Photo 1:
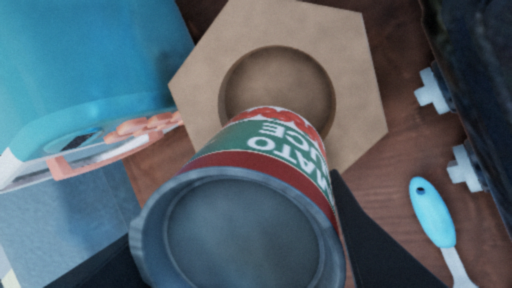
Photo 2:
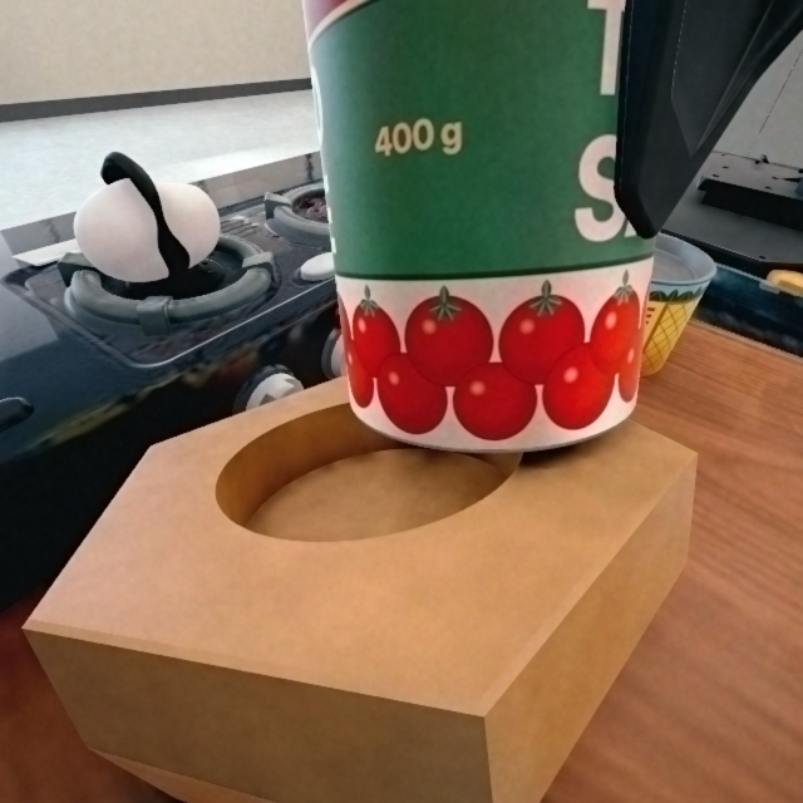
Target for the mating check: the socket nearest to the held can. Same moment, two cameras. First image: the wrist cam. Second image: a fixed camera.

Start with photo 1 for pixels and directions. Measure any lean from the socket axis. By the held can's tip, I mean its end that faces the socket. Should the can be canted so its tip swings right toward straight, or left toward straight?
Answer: Left
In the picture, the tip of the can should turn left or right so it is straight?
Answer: left
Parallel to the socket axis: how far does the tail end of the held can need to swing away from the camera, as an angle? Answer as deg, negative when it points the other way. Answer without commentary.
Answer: -3.2
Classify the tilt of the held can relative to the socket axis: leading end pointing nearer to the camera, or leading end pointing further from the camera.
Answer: nearer
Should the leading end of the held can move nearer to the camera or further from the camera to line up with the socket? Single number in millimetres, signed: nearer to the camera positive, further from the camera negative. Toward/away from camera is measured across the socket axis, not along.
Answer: 29.6
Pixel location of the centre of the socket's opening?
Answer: [275, 107]
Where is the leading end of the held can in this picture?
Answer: [268, 160]
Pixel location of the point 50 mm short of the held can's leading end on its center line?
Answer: [253, 208]
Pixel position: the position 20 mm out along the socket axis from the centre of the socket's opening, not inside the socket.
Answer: [272, 114]
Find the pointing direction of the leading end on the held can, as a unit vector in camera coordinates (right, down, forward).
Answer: [0.17, -0.34, 0.93]
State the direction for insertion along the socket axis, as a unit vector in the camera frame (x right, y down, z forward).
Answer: [0.12, -0.29, 0.95]
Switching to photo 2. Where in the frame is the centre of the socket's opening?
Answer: [370, 446]
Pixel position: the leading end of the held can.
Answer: [485, 390]
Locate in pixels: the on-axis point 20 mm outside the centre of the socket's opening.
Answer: [355, 362]
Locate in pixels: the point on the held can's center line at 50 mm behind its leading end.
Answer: [484, 156]
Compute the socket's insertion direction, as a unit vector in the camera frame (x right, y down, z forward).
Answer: [0.13, 0.93, 0.34]
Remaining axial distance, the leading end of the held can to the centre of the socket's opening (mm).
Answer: 6.5 mm
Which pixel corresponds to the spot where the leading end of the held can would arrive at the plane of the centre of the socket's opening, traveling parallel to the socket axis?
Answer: [487, 415]
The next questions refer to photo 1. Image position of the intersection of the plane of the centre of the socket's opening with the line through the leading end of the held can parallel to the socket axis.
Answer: [269, 156]
